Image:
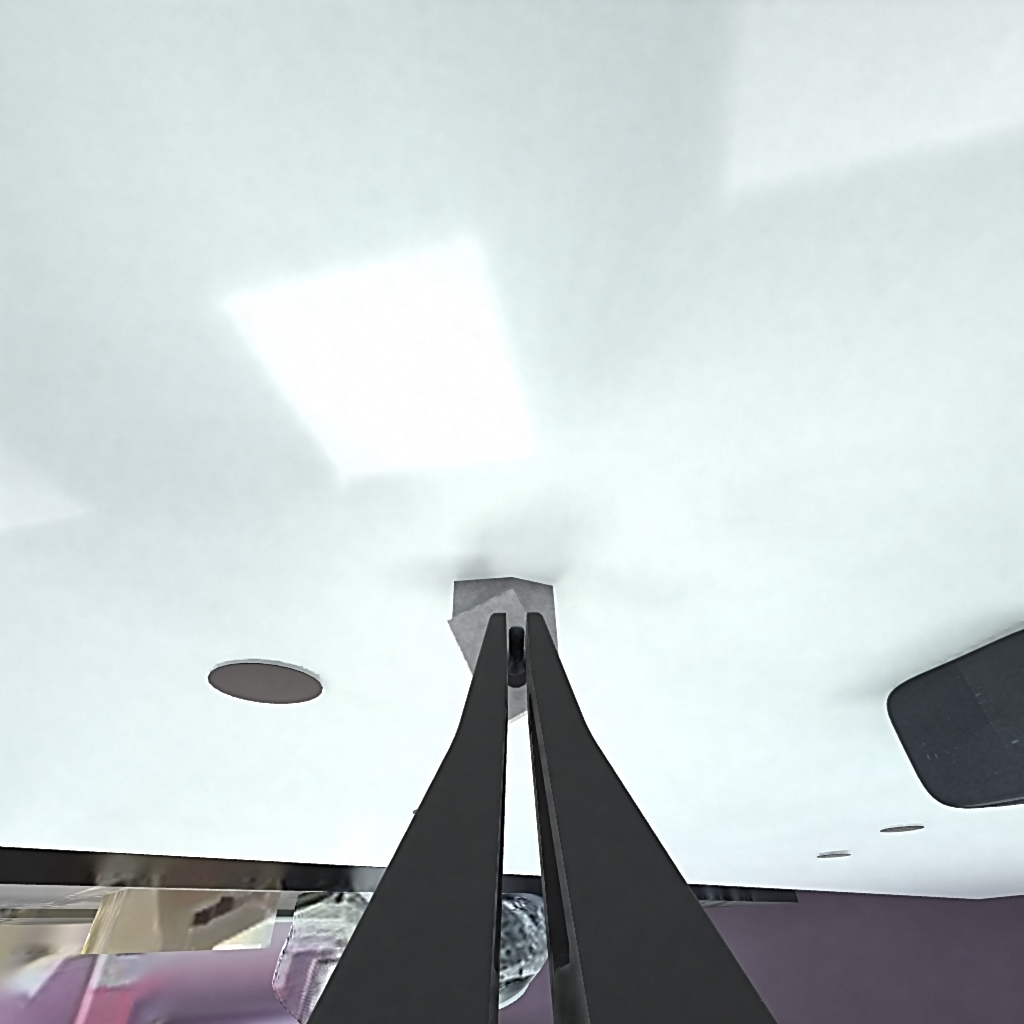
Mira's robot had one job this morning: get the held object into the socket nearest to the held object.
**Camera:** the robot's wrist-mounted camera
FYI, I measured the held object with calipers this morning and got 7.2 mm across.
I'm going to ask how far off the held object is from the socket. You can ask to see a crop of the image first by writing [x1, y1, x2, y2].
[440, 620, 560, 740]
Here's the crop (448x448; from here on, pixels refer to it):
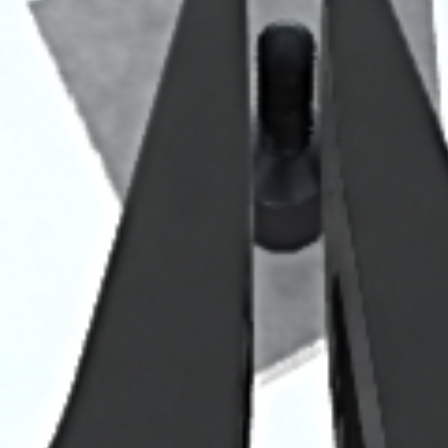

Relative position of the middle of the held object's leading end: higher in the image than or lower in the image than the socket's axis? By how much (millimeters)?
Lower, 3.0 mm
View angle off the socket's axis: 10 deg
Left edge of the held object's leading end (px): (228, 154)
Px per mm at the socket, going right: 12.2

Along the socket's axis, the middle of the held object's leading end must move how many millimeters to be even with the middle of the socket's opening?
Hard to tell when looking along the axis: roughly 24 to 41 mm. A look from the side would settle it.

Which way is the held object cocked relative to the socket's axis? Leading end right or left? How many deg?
0 deg
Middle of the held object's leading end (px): (283, 154)
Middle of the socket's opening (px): (282, 198)
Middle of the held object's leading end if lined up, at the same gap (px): (291, 108)

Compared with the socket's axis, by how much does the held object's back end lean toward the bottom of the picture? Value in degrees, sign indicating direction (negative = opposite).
-11

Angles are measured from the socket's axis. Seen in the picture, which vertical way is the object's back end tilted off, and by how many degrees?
Up, 11°
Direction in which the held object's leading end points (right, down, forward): [0.00, 0.61, 0.79]
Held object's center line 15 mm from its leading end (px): (285, 56)
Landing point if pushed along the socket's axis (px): (276, 236)
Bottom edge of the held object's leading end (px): (283, 208)
